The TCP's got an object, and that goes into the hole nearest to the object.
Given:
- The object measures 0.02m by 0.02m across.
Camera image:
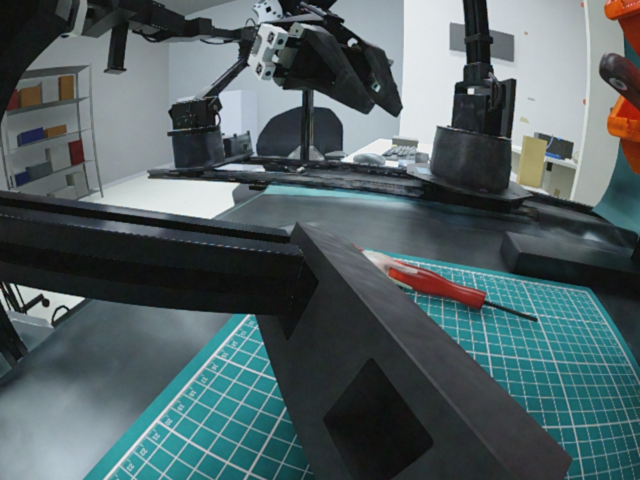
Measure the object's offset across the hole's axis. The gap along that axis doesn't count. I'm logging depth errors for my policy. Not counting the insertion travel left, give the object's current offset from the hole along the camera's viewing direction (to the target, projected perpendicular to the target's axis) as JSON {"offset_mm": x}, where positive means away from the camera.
{"offset_mm": -2.1}

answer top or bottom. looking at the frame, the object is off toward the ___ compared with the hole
top

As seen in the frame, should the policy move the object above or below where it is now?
Below

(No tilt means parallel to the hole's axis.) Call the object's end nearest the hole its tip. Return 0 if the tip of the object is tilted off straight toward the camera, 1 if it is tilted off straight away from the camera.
0

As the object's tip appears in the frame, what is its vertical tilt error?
Tip tilted up

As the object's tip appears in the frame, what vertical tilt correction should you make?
Tip tilted down
